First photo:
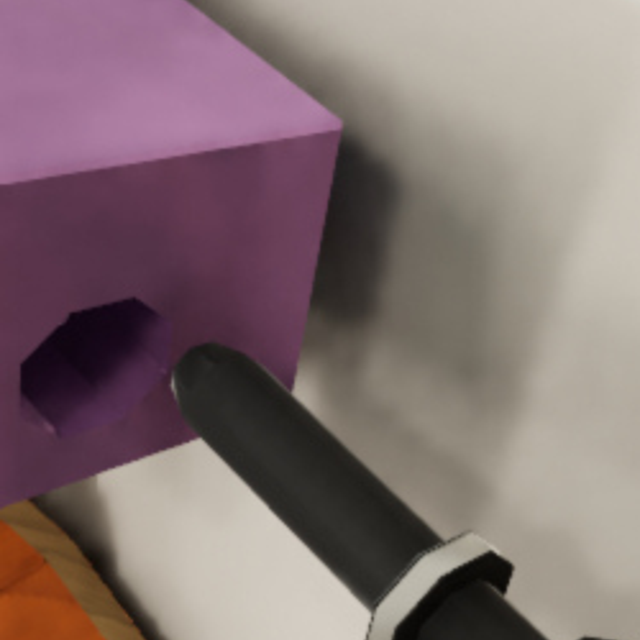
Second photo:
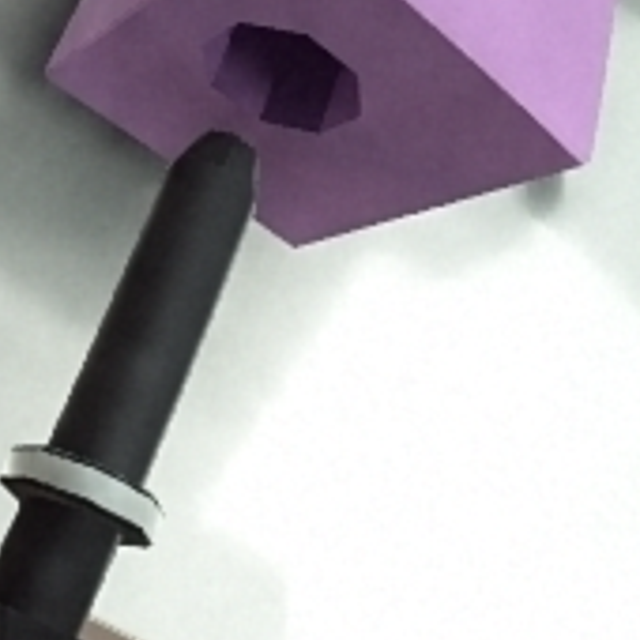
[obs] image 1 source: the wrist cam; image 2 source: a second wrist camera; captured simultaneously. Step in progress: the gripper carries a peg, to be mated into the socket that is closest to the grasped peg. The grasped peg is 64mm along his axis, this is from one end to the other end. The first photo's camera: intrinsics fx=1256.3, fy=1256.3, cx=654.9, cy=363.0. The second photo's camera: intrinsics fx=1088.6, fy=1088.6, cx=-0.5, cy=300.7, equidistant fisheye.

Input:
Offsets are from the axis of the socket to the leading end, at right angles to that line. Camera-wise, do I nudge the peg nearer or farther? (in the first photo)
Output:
nearer
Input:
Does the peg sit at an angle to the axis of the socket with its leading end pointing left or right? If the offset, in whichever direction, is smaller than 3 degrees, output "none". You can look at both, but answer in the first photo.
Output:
none
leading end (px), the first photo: [196, 365]
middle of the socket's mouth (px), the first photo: [98, 368]
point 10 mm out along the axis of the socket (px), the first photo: [169, 442]
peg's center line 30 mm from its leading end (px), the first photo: [435, 602]
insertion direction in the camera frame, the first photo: [-0.72, -0.56, 0.41]
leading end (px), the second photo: [228, 146]
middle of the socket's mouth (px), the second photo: [281, 80]
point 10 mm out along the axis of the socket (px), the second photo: [241, 186]
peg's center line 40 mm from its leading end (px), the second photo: [27, 620]
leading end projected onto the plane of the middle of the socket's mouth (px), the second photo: [243, 109]
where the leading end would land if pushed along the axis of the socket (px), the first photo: [170, 339]
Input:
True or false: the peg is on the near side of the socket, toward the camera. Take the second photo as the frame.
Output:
False
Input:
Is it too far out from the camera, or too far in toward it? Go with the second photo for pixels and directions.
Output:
Too far out from the camera, 6 mm.
